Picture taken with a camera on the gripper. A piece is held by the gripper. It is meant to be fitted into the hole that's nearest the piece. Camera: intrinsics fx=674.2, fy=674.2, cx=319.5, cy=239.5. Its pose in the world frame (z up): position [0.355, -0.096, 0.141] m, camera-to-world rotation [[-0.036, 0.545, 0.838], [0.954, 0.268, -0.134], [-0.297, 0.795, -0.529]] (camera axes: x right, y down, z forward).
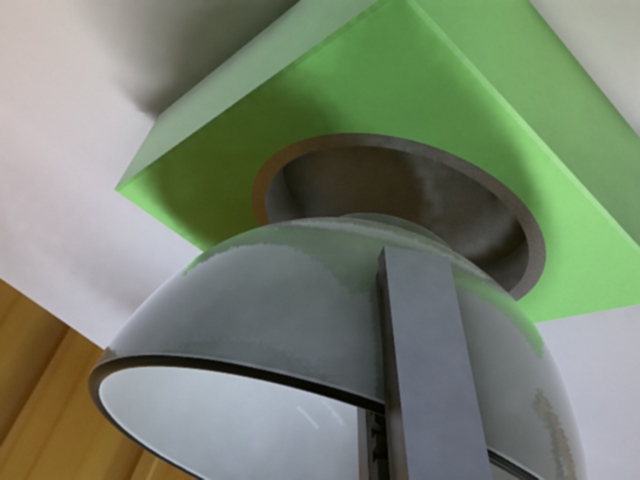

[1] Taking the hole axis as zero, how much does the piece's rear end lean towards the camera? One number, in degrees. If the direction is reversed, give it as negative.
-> 0
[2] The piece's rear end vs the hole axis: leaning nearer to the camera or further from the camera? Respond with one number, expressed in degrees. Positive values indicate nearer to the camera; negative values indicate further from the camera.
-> 0
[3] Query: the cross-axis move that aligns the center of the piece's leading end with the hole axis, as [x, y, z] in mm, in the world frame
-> [-0.1, -0.6, 0.0]
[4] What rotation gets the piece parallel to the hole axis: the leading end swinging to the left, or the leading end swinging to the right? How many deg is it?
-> 0°
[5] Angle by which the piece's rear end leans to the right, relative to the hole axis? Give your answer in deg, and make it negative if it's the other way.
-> 0
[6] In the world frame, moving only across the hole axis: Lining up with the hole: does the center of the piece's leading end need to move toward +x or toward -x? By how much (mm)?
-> 0 mm
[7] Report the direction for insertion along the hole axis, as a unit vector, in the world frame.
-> [0.00, 0.00, -1.00]
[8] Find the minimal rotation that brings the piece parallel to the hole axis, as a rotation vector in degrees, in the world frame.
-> [0, 0, 0]
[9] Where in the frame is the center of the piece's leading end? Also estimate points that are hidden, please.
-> (387,257)
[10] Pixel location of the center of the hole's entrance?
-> (390,239)
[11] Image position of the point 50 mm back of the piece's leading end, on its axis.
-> (337,428)
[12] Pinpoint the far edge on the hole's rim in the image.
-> (372,300)
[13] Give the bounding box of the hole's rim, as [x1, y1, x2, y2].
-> [266, 145, 528, 310]
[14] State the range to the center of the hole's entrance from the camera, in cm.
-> 19.1 cm
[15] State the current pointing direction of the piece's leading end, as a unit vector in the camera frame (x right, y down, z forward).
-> [0.29, -0.80, 0.53]
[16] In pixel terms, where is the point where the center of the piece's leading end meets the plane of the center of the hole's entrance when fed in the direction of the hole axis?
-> (392,240)
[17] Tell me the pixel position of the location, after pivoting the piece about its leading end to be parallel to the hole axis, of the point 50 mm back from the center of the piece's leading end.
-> (336,427)
